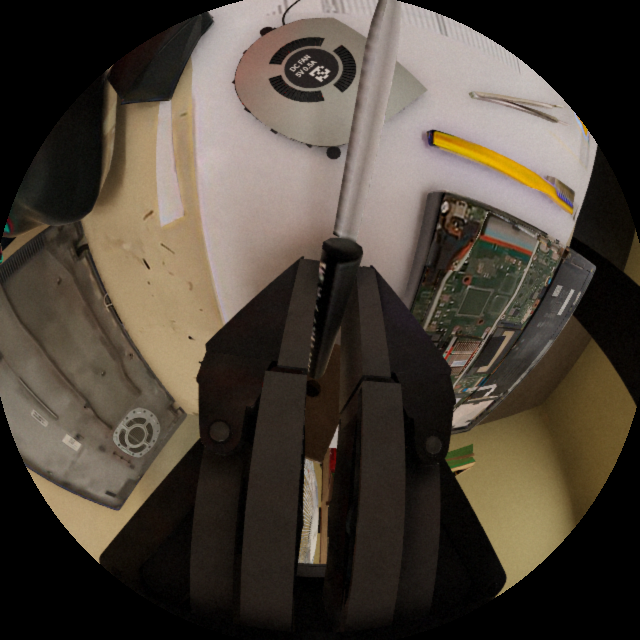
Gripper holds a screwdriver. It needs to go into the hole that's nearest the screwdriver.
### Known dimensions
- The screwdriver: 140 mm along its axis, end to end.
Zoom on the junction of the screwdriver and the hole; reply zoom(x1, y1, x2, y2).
zoom(270, 320, 370, 420)
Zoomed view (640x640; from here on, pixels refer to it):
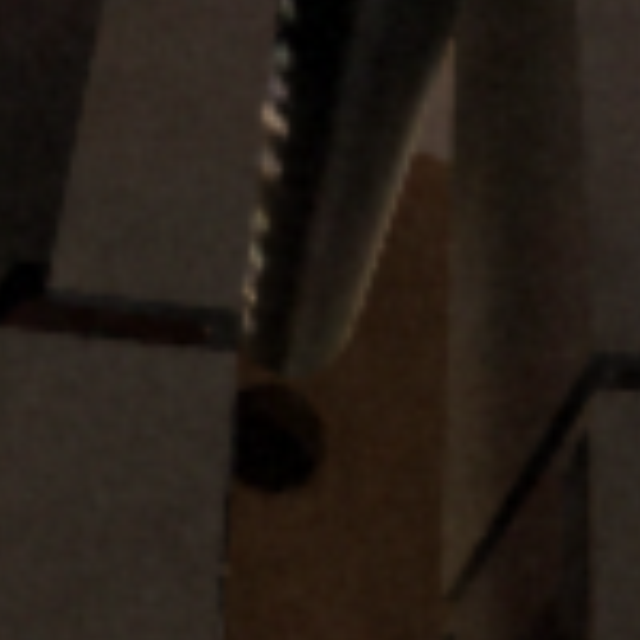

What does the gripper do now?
It's lined up and straight, so guide it straight in.

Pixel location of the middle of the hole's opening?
(270, 437)

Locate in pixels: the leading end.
(289, 315)

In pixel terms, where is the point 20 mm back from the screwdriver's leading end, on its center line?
(318, 182)

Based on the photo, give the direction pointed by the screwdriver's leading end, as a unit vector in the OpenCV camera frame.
[-0.11, 0.62, 0.78]

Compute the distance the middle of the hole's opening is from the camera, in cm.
14.1 cm

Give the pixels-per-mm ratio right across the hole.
10.5

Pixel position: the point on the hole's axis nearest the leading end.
(294, 311)

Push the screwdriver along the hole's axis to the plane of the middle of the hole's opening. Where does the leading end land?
(267, 440)
